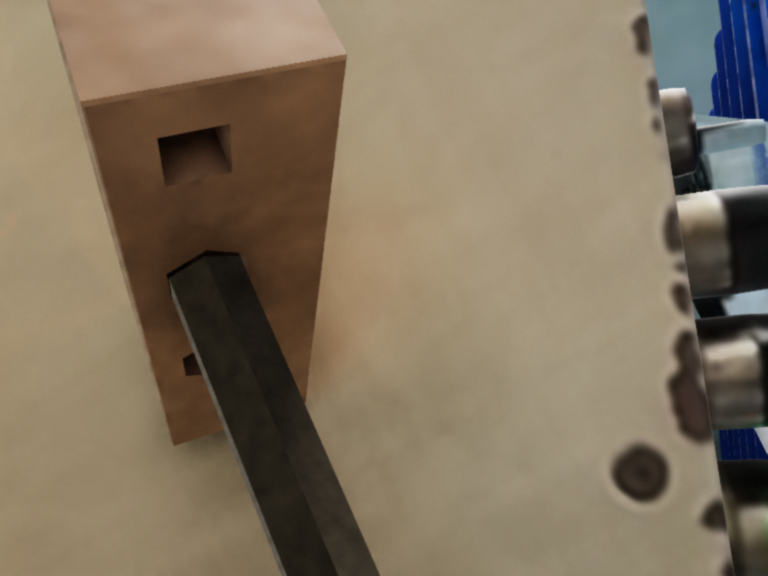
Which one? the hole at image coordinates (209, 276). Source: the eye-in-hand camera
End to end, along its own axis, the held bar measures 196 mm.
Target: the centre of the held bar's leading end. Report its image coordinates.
(205, 276)

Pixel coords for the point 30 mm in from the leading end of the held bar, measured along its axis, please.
(299, 503)

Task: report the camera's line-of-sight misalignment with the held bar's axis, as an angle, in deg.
64 deg

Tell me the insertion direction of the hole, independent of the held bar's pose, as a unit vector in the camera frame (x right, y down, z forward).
[-0.39, -0.80, 0.45]

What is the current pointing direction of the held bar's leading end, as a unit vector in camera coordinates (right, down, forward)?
[-0.43, -0.84, 0.34]

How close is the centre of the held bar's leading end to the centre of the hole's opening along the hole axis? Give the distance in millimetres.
6 mm

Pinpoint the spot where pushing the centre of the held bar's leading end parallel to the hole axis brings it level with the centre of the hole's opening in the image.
(192, 239)

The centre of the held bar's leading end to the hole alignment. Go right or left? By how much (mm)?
0 mm

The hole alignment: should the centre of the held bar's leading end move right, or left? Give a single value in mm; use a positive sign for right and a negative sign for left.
0

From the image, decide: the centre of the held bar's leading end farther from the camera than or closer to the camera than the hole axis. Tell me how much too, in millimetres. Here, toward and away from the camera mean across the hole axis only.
closer, 9 mm

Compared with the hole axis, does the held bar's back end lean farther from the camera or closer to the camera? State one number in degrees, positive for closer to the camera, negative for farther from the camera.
-7

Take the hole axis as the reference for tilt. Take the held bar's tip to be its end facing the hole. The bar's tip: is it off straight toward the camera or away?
Toward, by 7°.
